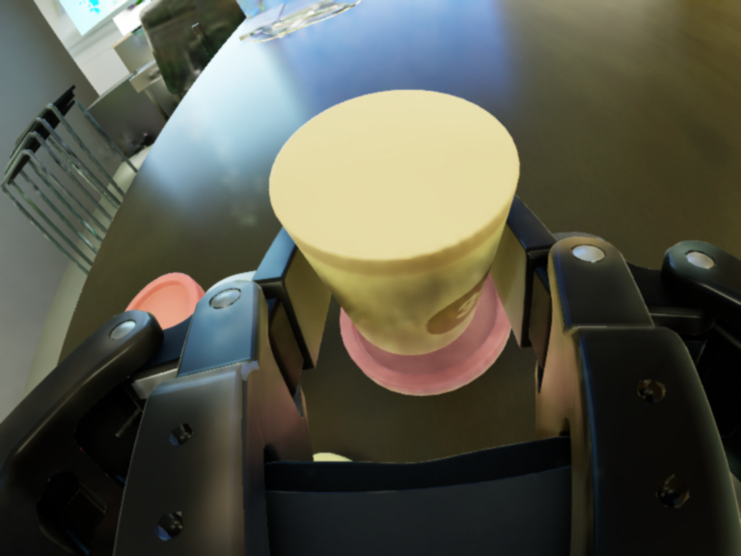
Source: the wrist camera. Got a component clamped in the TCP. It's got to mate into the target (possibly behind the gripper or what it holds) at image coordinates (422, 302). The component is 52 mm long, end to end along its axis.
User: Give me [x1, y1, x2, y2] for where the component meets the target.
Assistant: [190, 70, 610, 490]
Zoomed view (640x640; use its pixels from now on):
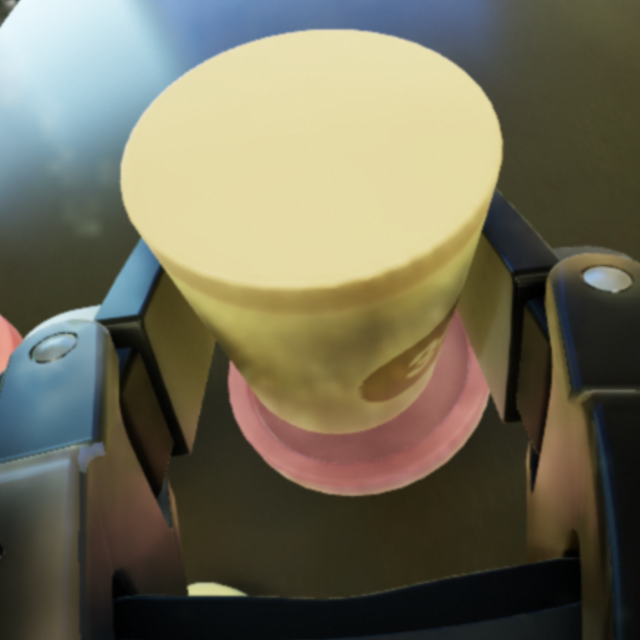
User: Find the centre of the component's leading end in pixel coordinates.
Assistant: (339, 341)
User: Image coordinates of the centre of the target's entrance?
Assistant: (354, 353)
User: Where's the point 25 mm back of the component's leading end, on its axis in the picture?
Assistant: (327, 263)
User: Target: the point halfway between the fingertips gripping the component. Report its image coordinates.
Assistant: (324, 241)
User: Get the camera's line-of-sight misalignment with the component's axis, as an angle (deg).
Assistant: 29°
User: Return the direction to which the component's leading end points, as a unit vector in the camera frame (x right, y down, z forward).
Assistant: [0.17, 0.52, 0.84]
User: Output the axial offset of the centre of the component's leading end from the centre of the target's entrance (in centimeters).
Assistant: 0.6 cm
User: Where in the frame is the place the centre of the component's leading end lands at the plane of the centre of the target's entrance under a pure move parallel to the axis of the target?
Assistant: (345, 357)
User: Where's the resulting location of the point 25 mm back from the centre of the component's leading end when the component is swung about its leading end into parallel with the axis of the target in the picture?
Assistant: (304, 257)
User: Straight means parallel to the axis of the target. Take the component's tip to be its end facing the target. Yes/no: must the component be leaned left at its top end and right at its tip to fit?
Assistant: yes
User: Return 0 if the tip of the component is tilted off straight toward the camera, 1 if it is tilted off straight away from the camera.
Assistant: 1
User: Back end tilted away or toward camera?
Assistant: toward
